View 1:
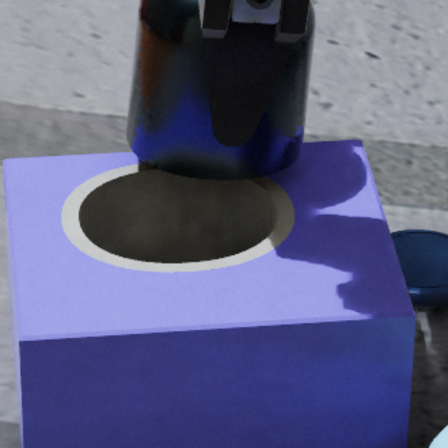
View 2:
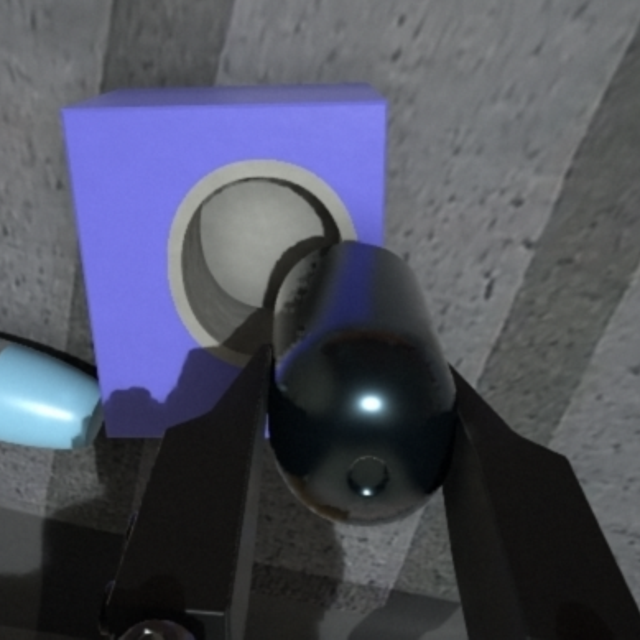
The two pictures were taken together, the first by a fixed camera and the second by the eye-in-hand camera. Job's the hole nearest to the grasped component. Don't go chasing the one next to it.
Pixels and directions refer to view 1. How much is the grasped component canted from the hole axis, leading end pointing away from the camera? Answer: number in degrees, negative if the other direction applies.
0

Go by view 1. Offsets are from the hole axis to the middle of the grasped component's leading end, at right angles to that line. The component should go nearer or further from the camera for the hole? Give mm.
Nearer, 18.9 mm.

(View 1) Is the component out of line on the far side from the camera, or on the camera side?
On the far side from the camera, 18.9 mm.
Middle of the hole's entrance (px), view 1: [178, 214]
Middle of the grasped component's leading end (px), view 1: [214, 140]
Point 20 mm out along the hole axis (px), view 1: [178, 131]
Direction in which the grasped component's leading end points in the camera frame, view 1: [-0.09, 0.82, 0.56]
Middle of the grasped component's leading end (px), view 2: [349, 324]
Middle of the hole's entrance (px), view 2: [263, 271]
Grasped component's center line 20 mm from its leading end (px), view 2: [357, 384]
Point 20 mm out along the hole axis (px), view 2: [256, 313]
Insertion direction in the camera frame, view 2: [0.05, -0.33, 0.94]
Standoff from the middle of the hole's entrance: 6.1 mm
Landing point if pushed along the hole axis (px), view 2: [348, 312]
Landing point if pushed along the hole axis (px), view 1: [214, 164]
